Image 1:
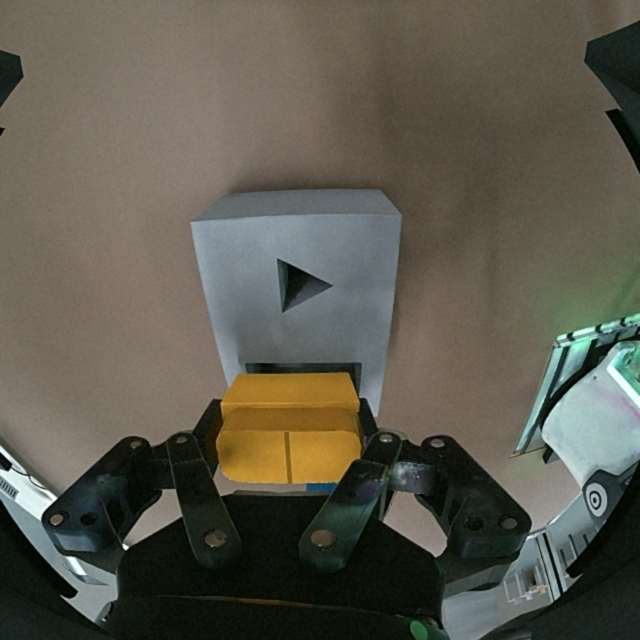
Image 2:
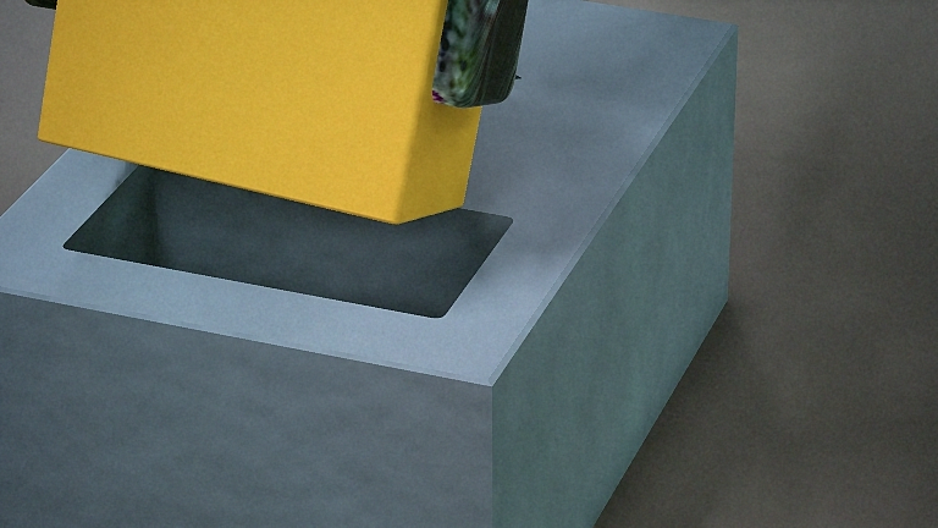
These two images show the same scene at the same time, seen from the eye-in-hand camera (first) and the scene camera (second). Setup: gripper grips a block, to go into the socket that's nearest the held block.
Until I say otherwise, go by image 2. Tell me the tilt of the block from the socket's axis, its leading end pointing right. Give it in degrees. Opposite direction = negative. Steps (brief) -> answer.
Leading end at (251,173)
20 mm back along its center line: (272,50)
If it were straight, that would be at (247,60)
The difference has a component of 25.9 px right
At about 6.38 px/mm, that's 25.9 / 6.38 = 4.1 mm
Its back end leans asin(4.1 / 20) = 12° that way, so its leading end points left
So: -12
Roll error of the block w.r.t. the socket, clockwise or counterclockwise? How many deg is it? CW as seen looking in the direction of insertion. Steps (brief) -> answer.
Across its leading end, its midline runs from (77,132) to (432,215)
Matched to the socket, that would run from (76,133) to (433,215)
So it's rolled about 1° clockwise
So: Clockwise, 1°
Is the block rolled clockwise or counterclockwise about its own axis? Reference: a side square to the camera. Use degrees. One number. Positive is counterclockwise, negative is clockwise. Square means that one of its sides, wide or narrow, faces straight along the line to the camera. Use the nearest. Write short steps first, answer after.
Across its leading end, its midline runs from (77,132) to (432,215)
Square to the camera, that would run from (58,140) to (443,206)
So it's rolled about 22° clockwise
So: -22
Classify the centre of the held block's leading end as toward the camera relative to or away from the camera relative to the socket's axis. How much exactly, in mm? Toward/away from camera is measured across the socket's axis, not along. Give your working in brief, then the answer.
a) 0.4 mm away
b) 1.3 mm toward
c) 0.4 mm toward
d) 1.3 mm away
Image 2: leading end at (251,173), socket at (289,233)
Image 1: leading end at (293,399), socket at (304,384)
Let g be the gap along the axis, d the offset away from image 2's camera, and s the offset to the right in image 2
s ≈ -5.6 mm
In image 2 it looks 9.7 mm out along the axis: 0.87 g + 0.49 d = 9.7
In image 1 it looks 8.6 mm out along the axis: 0.71 g - 0.61 d - 0.35 s = 8.6
Solving: g = 10.4 mm, d = 1.3 mm
So: d
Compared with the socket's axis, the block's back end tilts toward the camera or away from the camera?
Away
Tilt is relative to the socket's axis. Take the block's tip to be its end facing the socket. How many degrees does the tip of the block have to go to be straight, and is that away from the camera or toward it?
19°, away from the camera
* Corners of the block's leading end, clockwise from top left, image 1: (236,373), (349,372), (348,422), (242,423)
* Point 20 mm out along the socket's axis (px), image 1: (302,411)
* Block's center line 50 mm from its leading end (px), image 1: (289,449)
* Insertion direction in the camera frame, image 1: [0.01, -0.56, 0.83]
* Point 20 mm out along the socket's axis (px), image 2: (285,122)
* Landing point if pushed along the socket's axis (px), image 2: (254,230)
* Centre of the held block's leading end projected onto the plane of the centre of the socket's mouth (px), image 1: (294,386)
